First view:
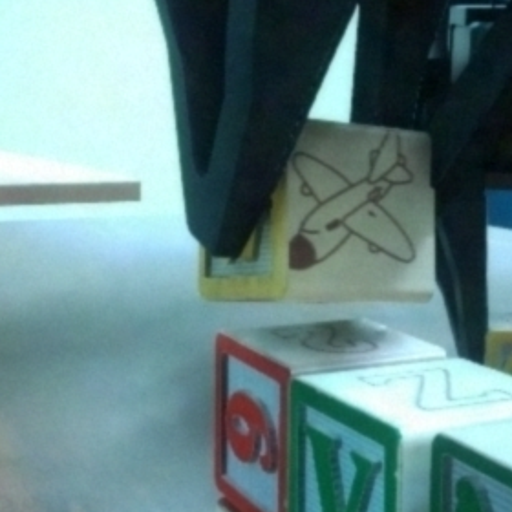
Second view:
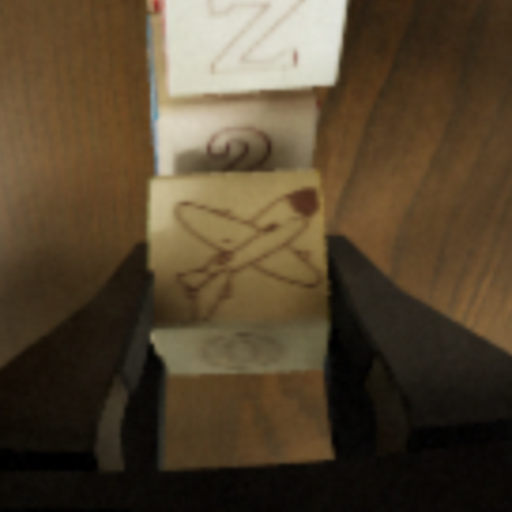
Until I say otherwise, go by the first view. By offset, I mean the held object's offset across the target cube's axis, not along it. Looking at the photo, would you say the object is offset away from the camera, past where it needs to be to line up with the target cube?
Yes
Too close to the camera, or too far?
Too far.
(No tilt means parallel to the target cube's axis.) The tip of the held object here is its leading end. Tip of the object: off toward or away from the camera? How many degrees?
Toward, 11.5°
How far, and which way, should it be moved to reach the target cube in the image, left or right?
2.8 mm right
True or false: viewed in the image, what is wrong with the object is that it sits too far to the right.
False
